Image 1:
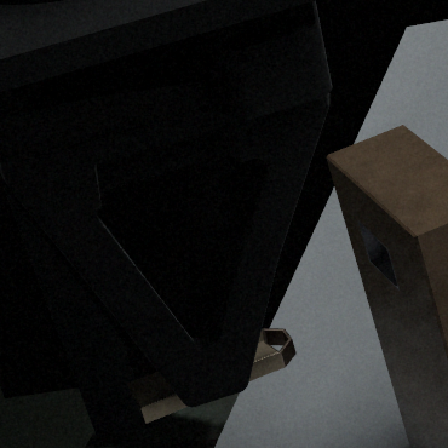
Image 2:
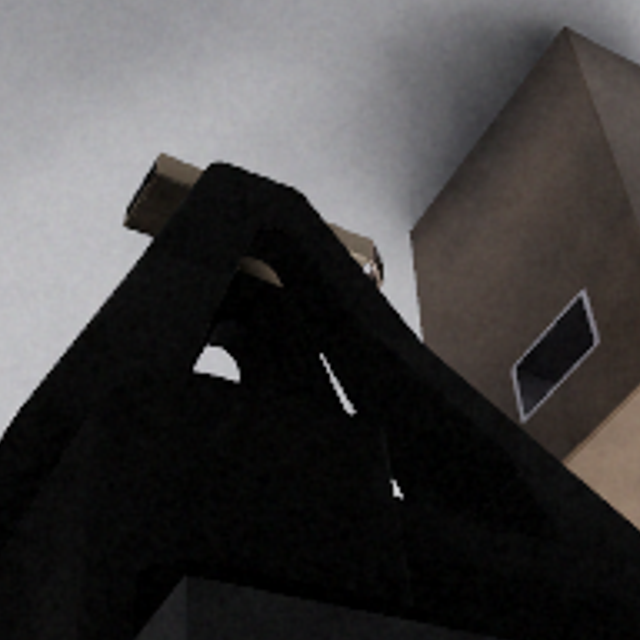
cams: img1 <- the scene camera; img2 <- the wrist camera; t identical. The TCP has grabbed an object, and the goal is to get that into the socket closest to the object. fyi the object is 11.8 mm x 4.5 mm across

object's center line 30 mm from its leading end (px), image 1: x=167, y=390
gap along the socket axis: 27 mm
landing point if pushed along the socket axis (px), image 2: x=521, y=341
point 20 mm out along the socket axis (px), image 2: x=439, y=311
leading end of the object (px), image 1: x=290, y=341
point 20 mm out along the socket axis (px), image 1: x=299, y=288
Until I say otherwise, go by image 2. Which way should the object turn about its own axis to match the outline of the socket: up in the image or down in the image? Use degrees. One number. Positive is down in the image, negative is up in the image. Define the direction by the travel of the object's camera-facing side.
-4
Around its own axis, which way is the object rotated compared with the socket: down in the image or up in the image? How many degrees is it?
down, 4°
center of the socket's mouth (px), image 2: x=553, y=356
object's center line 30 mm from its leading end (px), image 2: x=191, y=209
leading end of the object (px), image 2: x=375, y=283
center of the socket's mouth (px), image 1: x=378, y=255
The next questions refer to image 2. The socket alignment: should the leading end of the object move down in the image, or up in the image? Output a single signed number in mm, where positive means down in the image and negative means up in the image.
0
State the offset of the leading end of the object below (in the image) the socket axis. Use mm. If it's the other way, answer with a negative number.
0
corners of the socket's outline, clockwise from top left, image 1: x=359, y=222, x=387, y=249, x=398, y=288, x=370, y=260
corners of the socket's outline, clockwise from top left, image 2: x=581, y=293, x=595, y=343, x=524, y=418, x=514, y=367
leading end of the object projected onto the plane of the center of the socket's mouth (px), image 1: x=397, y=296
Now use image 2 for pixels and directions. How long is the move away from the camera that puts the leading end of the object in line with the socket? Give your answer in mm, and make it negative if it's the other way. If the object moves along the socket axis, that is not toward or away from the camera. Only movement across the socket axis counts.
-10
